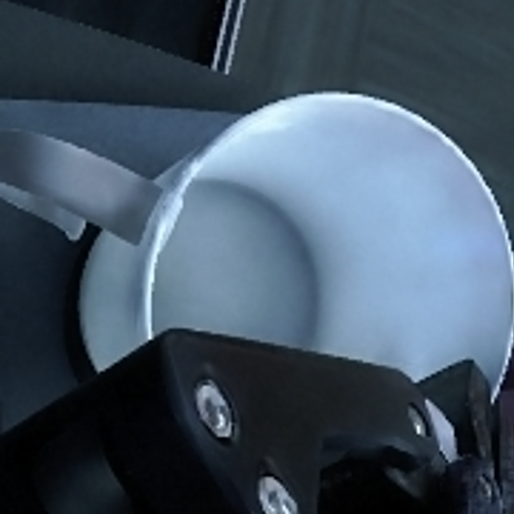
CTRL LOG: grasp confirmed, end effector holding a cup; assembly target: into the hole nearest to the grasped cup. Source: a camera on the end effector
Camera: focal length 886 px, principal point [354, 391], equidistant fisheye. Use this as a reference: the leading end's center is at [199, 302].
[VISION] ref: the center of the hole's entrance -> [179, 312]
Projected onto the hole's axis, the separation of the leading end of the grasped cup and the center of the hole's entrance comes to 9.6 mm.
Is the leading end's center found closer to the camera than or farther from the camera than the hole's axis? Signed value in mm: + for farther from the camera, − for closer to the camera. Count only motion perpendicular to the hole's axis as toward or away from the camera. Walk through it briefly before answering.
Leading end at [199, 302], hole at [179, 312]
Gap along the axis ≈ 9.6 mm
Pushed straight in, it lands at [181, 299]
Its miss has a component of 0.2 px farther from the camera
Scale that way ≈ 3.27 px/mm
Offset = 0.2 / 3.27 = 0.1 mm
Answer: 0.1
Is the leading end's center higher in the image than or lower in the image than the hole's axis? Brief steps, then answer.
Leading end at [199, 302], hole at [179, 312]
Gap along the axis ≈ 9.6 mm
Pushed straight in, it lands at [181, 299]
Its miss has a component of 13.3 px up in the image
Scale that way ≈ 3.76 px/mm
Offset = 13.3 / 3.76 = 3.5 mm
Answer: Higher
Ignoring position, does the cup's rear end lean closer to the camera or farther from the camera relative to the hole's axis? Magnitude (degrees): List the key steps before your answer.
Leading end at [199, 302]
50 mm back along its center line: [277, 304]
If it were straight, that would be at [317, 321]
The difference has a component of 39.2 px closer to the camera
At about 3.86 px/mm, that's 39.2 / 3.86 = 10.2 mm
Its rear end leans asin(10.2 / 50) = 12° that way, so its leading end points farther from the camera
Answer: Closer, 12 degrees
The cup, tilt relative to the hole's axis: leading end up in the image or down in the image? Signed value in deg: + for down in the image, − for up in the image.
2
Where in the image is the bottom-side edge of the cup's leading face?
[180, 426]
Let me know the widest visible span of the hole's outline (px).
252 px
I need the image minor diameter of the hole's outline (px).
215 px
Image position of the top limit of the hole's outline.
[202, 188]
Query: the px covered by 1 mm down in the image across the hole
3.8
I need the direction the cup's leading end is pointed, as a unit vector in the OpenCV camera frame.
[-0.48, -0.10, 0.87]
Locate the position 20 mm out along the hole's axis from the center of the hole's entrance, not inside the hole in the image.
[217, 319]
